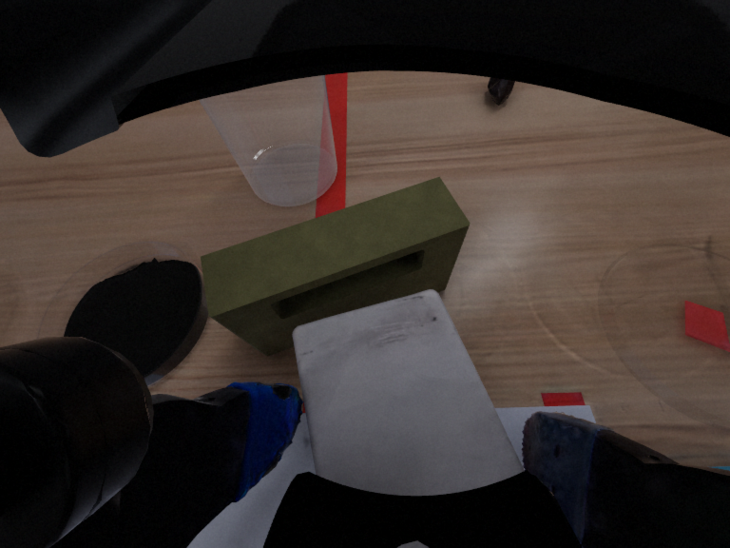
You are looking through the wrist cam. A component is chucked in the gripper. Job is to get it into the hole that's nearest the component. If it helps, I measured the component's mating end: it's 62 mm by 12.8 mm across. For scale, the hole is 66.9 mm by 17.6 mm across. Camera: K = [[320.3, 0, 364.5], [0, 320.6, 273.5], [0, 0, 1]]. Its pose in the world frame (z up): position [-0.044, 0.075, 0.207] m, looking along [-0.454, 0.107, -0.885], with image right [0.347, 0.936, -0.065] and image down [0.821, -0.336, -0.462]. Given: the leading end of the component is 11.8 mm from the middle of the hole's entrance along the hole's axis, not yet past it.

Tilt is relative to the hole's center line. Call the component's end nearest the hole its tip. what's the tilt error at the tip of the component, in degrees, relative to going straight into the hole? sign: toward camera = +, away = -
-6°
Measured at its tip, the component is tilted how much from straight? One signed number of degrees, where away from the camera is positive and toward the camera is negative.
+6°
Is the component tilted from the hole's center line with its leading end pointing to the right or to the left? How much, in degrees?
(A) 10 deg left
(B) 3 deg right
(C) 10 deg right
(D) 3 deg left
B
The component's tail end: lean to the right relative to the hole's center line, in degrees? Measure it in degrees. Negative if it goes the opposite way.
-3
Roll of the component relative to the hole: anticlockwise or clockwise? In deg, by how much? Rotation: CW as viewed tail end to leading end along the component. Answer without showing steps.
Clockwise, 3 deg
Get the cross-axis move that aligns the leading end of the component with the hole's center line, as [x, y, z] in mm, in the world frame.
[0.0, -1.9, 4.6]
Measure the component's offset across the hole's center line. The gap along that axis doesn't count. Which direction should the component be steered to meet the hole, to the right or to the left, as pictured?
It should be steered to the left.
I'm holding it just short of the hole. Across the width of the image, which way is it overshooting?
To the right.
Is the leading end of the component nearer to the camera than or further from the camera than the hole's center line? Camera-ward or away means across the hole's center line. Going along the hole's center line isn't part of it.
Further
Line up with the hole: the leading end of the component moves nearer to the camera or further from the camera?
Nearer
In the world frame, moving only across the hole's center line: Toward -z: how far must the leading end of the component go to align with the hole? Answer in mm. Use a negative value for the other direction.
-5
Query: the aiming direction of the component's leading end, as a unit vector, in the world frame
[-0.99, 0.07, -0.11]
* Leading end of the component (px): [365, 311]
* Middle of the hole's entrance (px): [351, 285]
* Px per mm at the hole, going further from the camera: 1.0
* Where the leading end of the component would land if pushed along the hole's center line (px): [356, 288]
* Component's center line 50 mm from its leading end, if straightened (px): [415, 436]
